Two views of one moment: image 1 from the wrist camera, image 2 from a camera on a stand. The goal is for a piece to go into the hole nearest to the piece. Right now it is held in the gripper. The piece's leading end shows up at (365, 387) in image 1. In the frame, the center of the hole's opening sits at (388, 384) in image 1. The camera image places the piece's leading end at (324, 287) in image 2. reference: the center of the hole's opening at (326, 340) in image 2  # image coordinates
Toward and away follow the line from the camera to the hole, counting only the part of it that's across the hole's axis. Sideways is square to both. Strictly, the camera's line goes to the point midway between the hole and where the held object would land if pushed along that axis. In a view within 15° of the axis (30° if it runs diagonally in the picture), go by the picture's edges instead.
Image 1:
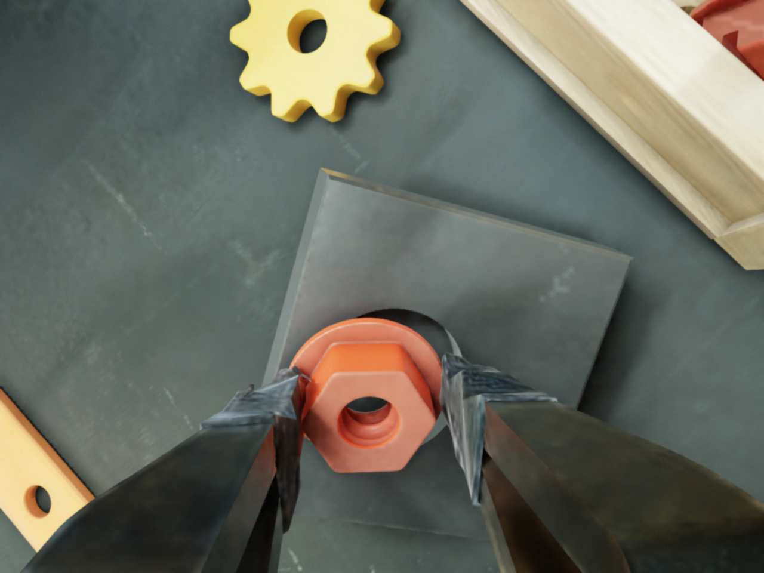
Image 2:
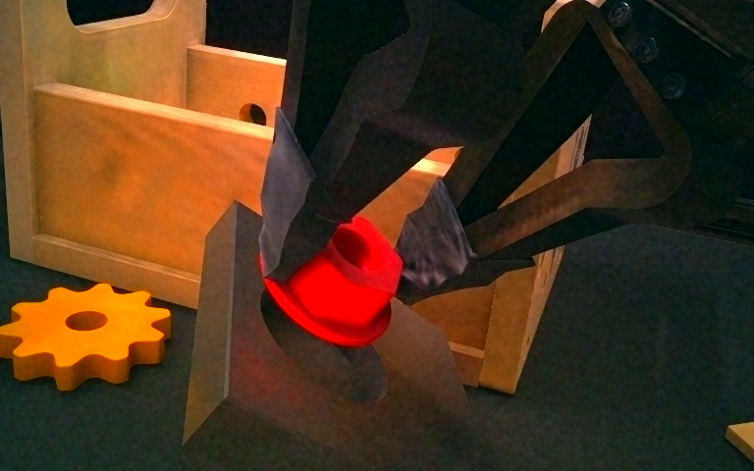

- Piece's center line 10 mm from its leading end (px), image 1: (367, 413)
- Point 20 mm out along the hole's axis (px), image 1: (409, 423)
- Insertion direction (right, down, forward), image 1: [-0.21, -0.27, 0.94]
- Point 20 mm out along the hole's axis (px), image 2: (379, 281)
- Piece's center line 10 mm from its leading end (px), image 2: (347, 258)
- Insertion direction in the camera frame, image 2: [-0.63, 0.71, 0.31]
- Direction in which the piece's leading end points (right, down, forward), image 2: [-0.56, 0.66, 0.49]
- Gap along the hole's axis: 10.4 mm
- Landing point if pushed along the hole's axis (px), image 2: (296, 318)
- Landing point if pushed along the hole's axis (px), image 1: (357, 368)

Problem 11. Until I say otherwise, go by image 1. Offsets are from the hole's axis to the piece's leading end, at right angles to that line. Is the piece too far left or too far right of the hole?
left

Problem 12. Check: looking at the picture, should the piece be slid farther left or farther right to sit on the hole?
Farther right

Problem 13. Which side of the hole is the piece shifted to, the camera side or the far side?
The camera side, 7.4 mm.

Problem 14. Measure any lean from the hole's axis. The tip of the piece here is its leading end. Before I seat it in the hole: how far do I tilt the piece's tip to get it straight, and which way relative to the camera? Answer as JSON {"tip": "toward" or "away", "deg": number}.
{"tip": "away", "deg": 4}

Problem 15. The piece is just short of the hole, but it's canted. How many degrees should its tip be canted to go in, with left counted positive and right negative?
+11°

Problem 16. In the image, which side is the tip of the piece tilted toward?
Right
